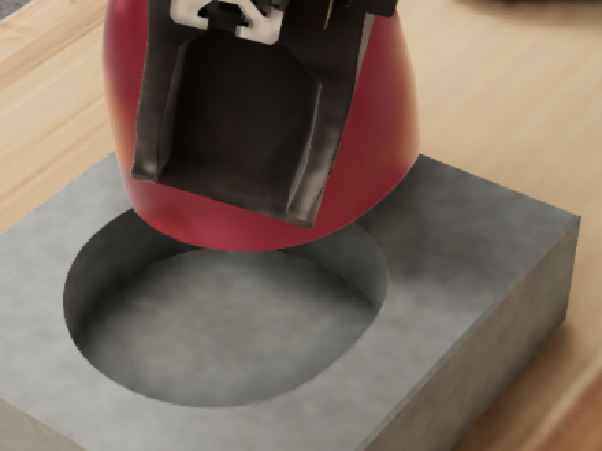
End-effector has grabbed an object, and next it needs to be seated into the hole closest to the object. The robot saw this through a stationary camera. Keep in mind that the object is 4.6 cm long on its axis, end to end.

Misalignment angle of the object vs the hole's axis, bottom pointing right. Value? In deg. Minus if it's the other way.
5
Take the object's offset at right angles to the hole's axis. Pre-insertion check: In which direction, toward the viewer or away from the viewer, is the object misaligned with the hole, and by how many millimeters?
Away from the viewer, 19.8 mm
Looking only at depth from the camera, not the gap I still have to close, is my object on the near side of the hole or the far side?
It's on the far side.
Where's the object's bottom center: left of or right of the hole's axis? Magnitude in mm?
right, 7.2 mm
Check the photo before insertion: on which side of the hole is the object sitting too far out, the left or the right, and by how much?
The right, 7.2 mm
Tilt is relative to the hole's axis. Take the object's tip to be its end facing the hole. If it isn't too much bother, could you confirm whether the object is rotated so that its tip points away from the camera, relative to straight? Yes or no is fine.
No
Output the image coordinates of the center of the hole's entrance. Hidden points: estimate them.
[224, 286]
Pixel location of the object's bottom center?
[270, 158]
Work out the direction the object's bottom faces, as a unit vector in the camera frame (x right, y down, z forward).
[0.15, 0.76, 0.63]
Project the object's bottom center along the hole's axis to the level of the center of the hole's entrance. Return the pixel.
[271, 190]
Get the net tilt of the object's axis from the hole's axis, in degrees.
6 degrees
